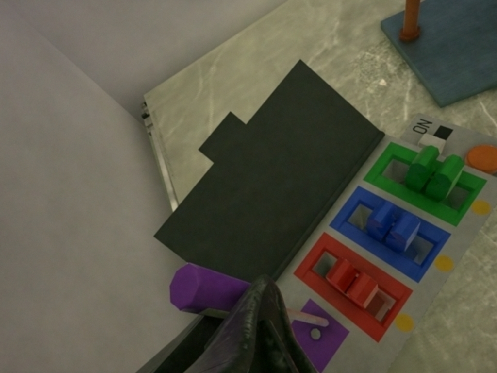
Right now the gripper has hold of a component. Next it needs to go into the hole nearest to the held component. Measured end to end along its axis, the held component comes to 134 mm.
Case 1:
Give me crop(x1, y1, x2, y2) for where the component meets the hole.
crop(270, 260, 370, 360)
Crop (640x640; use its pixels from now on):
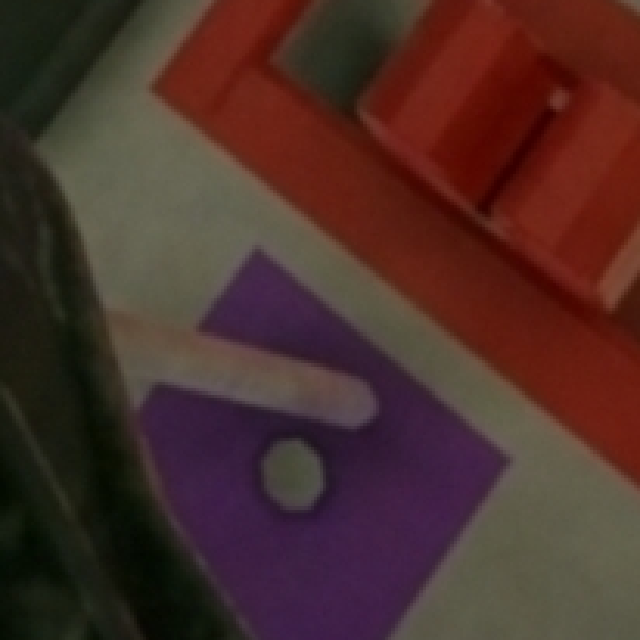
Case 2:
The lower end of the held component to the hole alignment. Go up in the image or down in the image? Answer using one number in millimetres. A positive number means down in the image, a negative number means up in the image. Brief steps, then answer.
Leading end at [366, 405], hole at [288, 474]
Gap along the axis ≈ 3.2 mm
Pushed straight in, it lands at [370, 406]
Its miss has a component of 67.6 px up in the image
Scale that way ≈ 10.08 px/mm
Offset = 67.6 / 10.08 = 6.7 mm
Final answer: 6.7
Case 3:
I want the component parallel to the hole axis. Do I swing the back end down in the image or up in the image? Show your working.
Leading end at [366, 405]
50 mm back along its center line: [135, 345]
If it were straight, that would be at [284, 385]
The difference has a component of 44.4 px up in the image
At about 12.27 px/mm, that's 44.4 / 12.27 = 3.6 mm
Its back end leans asin(3.6 / 50) = 4° that way, so its leading end points down in the image
Final answer: Down
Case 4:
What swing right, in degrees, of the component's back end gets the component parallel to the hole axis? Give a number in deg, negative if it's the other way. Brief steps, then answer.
Leading end at [366, 405]
50 mm back along its center line: [135, 345]
If it were straight, that would be at [284, 385]
The difference has a component of 150.0 px left
At about 11.1 px/mm, that's 150.0 / 11.1 = 13.5 mm
Its back end leans asin(13.5 / 50) = 16° that way, so its leading end points right
Final answer: 16
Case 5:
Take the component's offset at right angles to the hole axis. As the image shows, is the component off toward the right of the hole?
Yes
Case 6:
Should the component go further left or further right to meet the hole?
left
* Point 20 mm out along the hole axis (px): [254, 473]
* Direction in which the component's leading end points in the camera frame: [0.60, 0.43, 0.68]
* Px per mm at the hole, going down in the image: 10.1
